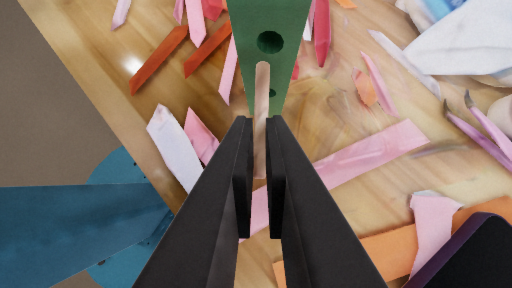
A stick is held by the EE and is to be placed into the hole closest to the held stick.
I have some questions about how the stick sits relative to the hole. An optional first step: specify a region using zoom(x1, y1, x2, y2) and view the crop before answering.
zoom(210, 0, 330, 120)
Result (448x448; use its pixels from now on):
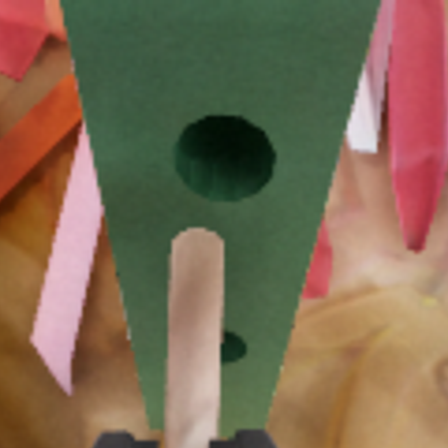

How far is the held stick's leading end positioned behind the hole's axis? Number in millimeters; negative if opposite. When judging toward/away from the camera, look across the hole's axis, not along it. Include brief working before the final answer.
Leading end at [198, 239], hole at [223, 161]
Gap along the axis ≈ 8.4 mm
Pushed straight in, it lands at [206, 184]
Its miss has a component of 25.4 px away from the viewer
Scale that way ≈ 6.33 px/mm
Offset = 25.4 / 6.33 = 4.0 mm
=> +4.0

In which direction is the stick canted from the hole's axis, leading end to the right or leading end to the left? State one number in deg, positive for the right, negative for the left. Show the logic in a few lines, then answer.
Leading end at [198, 239]
20 mm back along its center line: [192, 395]
If it were straight, that would be at [177, 381]
The difference has a component of 17.3 px to the right
At about 7.96 px/mm, that's 17.3 / 7.96 = 2.2 mm
Its rear end leans asin(2.2 / 20) = 6° that way, so its leading end points to the left
=> -6

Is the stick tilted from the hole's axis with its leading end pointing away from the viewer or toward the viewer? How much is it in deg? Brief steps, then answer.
If it were straight, the stick would be seen about 51° from end-on
It's seen about 64° from end-on
Its rear end leans 64 - 51 = 13° away from the viewer, so its leading end points toward the viewer
=> 13° toward
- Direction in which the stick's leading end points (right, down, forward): [0.04, -1.00, -0.01]
